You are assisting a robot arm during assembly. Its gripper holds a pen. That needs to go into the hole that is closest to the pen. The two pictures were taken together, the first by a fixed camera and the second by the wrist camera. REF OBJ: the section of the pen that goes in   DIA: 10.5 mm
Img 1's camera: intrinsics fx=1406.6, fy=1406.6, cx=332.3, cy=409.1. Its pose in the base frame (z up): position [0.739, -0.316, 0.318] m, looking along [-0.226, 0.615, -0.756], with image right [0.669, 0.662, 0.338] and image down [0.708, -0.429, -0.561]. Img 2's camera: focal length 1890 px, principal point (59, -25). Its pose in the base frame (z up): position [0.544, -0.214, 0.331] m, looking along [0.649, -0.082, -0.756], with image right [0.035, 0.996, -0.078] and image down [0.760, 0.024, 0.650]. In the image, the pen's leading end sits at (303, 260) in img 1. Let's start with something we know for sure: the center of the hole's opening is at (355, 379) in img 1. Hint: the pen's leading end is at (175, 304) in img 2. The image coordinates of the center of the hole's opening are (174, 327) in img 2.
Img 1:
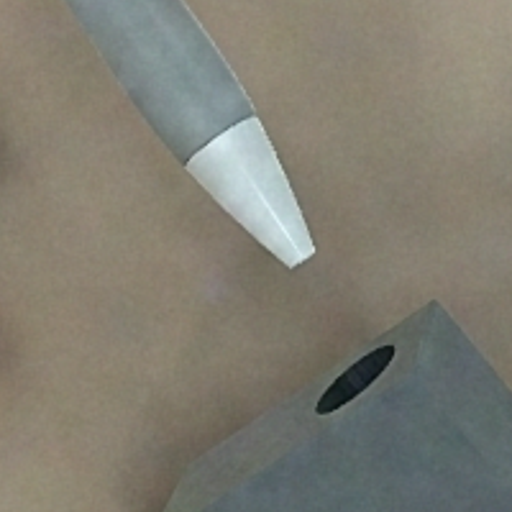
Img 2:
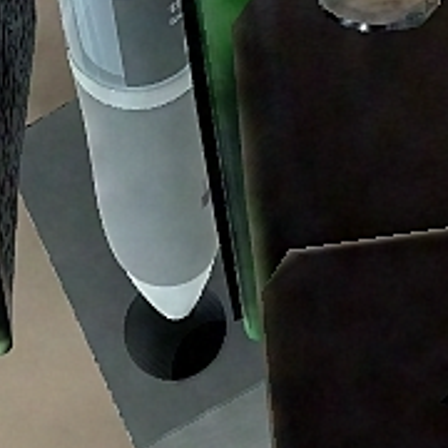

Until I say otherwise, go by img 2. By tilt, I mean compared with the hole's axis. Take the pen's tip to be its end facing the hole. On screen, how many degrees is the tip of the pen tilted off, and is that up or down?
6°, down
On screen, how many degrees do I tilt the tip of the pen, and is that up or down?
6°, up
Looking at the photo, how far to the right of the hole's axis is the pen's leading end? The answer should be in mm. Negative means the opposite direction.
4.1
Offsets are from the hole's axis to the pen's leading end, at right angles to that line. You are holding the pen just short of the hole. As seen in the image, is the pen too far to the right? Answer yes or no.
Yes
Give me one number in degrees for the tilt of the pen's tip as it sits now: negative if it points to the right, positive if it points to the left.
+13°
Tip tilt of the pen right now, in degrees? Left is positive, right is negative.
+13°
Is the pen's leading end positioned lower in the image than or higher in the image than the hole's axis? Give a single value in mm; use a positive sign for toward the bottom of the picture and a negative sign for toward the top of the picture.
1.6
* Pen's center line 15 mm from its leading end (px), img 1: (224, 146)
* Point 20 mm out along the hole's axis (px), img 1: (237, 242)
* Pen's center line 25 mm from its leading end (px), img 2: (159, 193)
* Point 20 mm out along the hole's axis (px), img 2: (116, 274)
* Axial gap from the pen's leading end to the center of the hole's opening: 13.6 mm
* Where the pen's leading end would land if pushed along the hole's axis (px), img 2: (212, 339)
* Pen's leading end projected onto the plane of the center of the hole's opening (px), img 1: (381, 352)
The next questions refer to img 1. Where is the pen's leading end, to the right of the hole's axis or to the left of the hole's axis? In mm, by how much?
4.1 mm right
